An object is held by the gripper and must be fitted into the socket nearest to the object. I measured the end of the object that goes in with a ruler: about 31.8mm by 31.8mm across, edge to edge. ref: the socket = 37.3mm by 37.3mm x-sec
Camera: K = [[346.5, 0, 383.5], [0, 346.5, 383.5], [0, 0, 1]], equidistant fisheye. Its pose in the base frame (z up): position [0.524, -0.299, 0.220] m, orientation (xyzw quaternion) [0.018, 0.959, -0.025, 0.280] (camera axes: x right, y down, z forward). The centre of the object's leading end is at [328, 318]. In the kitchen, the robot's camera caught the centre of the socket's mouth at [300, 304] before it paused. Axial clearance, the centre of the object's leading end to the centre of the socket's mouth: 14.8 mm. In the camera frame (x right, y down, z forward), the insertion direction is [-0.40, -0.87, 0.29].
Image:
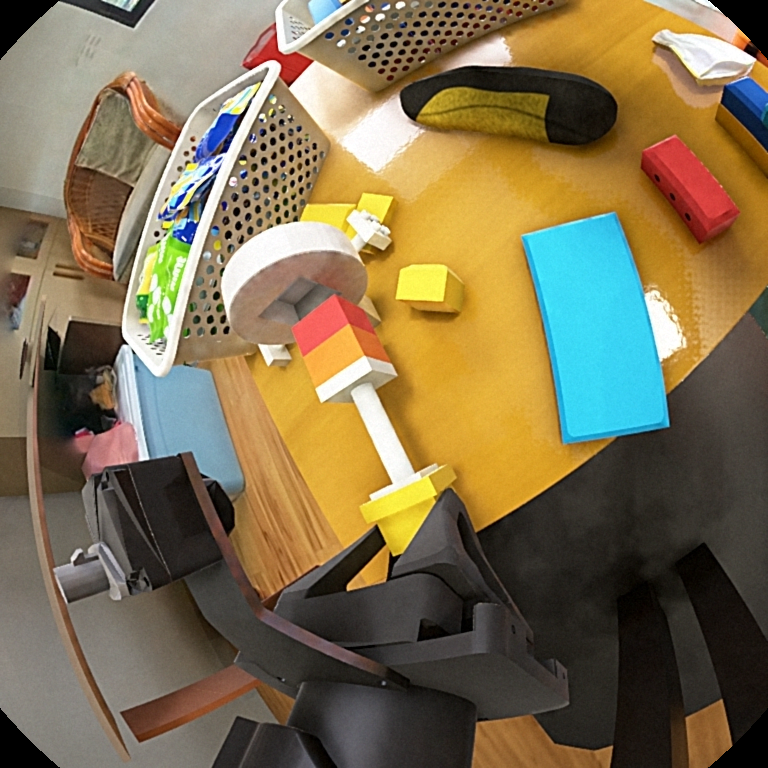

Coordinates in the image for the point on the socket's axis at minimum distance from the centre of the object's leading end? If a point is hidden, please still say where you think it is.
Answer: [308, 324]
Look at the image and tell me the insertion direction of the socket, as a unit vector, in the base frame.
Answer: [0.45, -0.89, 0.00]
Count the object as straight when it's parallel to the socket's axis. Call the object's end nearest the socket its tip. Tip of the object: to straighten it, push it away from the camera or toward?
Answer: Away
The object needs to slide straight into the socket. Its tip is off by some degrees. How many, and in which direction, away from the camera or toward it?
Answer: 2 degrees, toward the camera.
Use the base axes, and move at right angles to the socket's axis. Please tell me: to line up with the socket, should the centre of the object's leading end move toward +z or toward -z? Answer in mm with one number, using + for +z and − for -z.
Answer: 8.8
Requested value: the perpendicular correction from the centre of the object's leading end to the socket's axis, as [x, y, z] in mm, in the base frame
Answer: [7.7, 3.9, 8.8]
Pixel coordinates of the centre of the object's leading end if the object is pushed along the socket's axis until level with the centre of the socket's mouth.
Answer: [320, 298]
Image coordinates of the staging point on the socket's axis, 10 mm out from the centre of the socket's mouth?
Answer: [305, 317]
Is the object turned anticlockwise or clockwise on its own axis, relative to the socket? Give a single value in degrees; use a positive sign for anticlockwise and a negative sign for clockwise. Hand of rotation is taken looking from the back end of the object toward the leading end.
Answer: -5
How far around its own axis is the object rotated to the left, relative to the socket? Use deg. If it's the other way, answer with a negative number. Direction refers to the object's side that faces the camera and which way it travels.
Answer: -5
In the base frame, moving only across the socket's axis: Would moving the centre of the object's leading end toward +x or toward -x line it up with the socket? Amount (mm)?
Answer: +x, 7.7 mm
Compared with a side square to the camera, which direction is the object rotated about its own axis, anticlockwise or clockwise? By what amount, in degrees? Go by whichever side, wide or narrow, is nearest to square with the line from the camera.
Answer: Anticlockwise, 24 degrees
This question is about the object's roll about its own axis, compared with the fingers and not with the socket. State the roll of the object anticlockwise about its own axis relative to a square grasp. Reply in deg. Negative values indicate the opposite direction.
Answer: -3
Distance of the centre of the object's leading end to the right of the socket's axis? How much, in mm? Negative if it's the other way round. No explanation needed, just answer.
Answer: 12.1
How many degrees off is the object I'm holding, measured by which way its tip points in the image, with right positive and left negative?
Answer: -2°
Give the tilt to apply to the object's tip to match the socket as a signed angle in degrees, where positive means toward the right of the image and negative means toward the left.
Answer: +2°
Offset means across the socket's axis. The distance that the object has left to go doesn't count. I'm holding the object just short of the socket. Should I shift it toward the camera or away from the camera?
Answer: I should shift it toward the camera.
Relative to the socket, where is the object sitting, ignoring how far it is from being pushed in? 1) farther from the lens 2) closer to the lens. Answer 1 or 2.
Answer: 1
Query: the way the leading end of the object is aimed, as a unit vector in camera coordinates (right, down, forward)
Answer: [-0.43, -0.87, 0.26]
